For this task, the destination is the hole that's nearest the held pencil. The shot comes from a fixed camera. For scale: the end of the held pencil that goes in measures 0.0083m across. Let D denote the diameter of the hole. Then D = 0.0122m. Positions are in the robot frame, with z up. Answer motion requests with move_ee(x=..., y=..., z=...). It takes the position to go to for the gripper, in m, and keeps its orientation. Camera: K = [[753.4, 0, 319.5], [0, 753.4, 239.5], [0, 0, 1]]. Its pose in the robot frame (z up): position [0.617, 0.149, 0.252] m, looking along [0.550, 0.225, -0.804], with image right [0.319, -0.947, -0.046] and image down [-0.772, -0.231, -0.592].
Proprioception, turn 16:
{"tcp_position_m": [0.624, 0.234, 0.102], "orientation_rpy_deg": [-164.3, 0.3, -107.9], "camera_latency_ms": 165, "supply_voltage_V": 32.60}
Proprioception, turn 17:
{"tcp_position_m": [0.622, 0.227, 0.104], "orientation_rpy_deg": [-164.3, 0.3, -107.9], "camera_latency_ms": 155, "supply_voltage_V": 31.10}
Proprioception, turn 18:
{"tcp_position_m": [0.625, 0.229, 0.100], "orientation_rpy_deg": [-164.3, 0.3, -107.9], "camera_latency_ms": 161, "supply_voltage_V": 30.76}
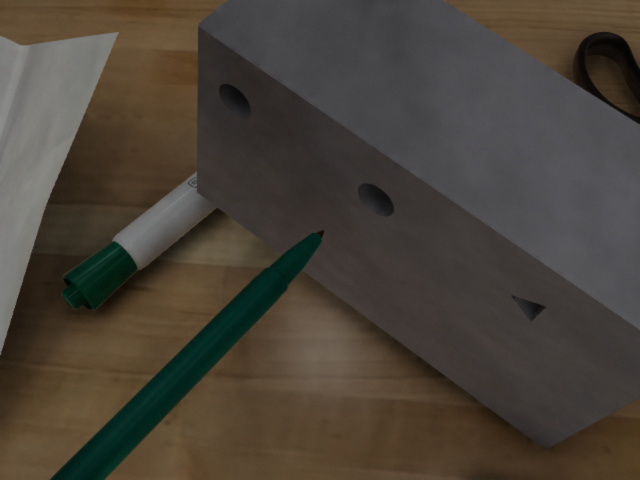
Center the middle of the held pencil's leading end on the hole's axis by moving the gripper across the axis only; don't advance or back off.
move_ee(x=0.623, y=0.224, z=0.099)
